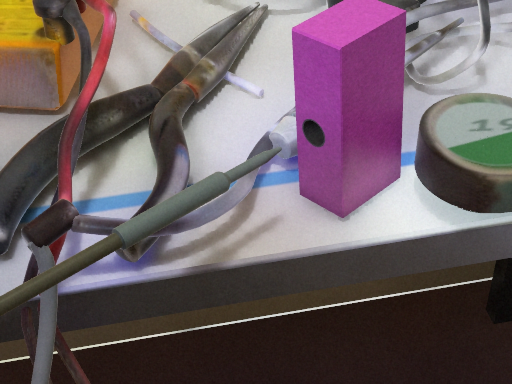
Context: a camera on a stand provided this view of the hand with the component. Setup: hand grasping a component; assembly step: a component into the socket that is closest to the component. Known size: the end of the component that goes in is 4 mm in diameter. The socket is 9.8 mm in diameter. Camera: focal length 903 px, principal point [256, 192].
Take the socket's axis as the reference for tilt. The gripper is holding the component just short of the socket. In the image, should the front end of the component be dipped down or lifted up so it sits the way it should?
up

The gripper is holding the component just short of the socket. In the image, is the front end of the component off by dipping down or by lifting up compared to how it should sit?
down

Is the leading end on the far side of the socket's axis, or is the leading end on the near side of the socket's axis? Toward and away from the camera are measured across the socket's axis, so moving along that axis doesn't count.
far side

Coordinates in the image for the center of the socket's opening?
[313, 133]

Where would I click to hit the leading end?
[280, 148]

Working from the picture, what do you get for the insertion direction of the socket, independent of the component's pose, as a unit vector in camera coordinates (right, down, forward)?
[0.72, -0.46, 0.52]

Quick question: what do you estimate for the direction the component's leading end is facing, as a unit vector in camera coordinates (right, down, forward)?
[0.73, -0.43, 0.53]

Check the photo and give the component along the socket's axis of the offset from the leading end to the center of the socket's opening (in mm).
12.1 mm

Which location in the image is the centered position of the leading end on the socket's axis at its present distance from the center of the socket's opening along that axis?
[289, 148]

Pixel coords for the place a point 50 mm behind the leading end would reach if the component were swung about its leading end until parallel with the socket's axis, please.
[169, 217]

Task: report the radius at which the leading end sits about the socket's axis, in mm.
4.6 mm
